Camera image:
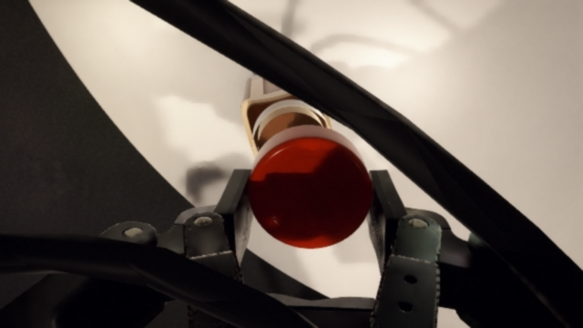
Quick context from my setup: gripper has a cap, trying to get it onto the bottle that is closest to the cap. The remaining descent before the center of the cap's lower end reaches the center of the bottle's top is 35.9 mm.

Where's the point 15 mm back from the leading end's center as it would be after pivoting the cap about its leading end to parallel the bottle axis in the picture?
[313, 196]

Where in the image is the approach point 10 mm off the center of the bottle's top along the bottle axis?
[295, 154]

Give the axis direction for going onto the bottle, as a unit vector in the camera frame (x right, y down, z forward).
[-0.06, -0.36, 0.93]

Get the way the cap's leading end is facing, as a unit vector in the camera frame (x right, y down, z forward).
[0.01, -0.37, 0.93]

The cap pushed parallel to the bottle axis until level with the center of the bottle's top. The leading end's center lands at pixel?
[300, 149]

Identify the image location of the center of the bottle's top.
[293, 147]

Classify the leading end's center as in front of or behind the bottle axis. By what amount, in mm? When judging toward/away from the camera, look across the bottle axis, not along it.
Behind, 2 mm

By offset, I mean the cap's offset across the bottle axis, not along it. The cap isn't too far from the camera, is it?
Yes, it is.

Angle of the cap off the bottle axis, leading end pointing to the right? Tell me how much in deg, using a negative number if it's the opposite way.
5

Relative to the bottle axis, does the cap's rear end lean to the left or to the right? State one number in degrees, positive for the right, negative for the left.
-5

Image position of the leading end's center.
[308, 180]
